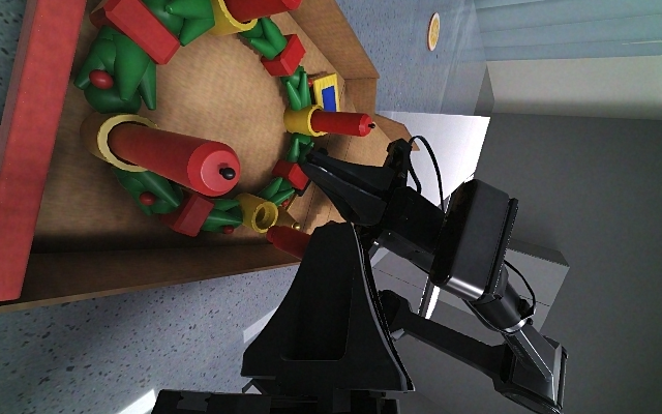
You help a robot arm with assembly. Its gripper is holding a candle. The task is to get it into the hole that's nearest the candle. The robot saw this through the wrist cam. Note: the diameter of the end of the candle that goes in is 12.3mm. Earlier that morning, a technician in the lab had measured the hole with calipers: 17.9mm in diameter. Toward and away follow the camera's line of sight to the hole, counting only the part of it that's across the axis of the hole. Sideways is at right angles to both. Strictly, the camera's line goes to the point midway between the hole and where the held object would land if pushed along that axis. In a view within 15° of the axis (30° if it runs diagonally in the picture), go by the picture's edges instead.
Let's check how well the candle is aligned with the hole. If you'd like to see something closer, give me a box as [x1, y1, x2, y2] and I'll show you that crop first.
[220, 180, 340, 300]
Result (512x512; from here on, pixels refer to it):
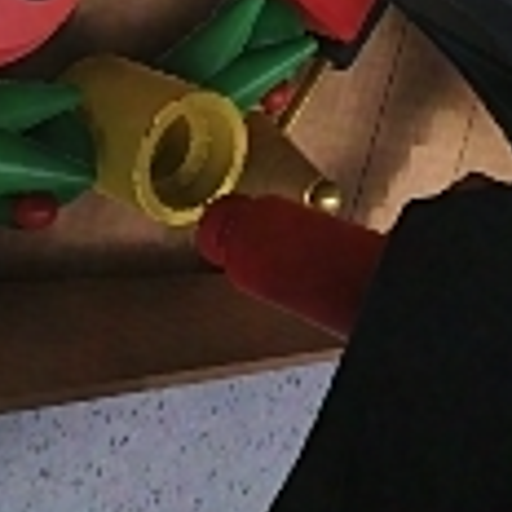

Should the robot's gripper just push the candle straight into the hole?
Not yet. Tilt the candle's back end 6 degrees away from the camera, pivoting on its leading end. Move the candle 8 mm up in the image. Then push it straight in.

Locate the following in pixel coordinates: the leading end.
[223, 226]

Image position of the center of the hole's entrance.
[194, 159]

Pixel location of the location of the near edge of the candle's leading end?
[196, 215]

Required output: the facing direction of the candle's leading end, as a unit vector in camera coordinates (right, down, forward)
[-0.77, -0.20, 0.60]

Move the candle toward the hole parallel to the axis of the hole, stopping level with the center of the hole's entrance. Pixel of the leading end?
[173, 202]

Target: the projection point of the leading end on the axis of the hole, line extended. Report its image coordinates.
[245, 180]
